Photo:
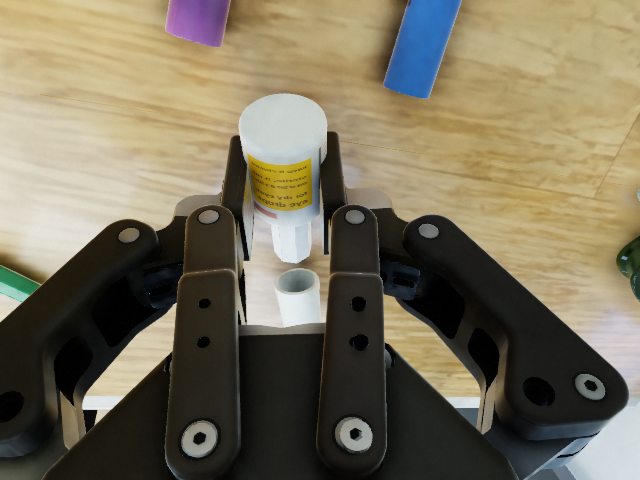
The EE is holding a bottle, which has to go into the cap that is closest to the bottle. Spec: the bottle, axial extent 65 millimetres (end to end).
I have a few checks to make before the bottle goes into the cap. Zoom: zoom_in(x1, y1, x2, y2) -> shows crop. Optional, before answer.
zoom_in(170, 70, 460, 360)
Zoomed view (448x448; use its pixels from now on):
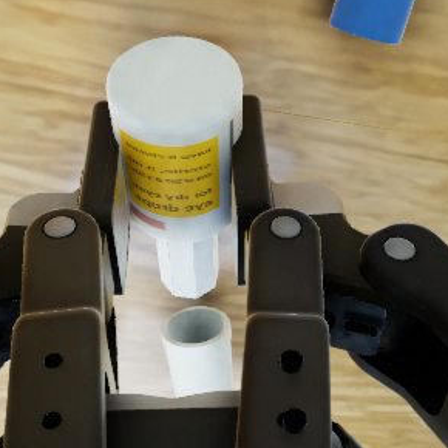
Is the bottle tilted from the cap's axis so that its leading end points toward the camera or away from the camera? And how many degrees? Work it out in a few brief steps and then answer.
If it were straight, the bottle would be seen about 59° from end-on
It's seen about 34° from end-on
Its rear end leans 59 - 34 = 25° toward the camera, so its leading end points away from the camera
Answer: away, 25°
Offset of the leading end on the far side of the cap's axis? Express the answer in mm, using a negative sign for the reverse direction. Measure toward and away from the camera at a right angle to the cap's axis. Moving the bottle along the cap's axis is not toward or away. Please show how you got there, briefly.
Leading end at [190, 274], cap at [195, 325]
Gap along the axis ≈ 20.5 mm
Pushed straight in, it lands at [198, 338]
Its miss has a component of 12.8 px toward the camera
Scale that way ≈ 2.14 px/mm
Offset = 12.8 / 2.14 = 6.0 mm
Answer: -6.0
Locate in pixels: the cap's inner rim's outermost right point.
[224, 321]
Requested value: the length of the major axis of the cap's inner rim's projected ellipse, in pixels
58 px
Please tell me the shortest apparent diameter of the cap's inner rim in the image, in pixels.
34 px
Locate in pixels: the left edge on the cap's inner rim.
[166, 329]
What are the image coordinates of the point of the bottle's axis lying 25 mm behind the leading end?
[185, 213]
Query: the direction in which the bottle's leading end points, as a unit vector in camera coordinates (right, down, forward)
[0.00, 0.58, 0.82]
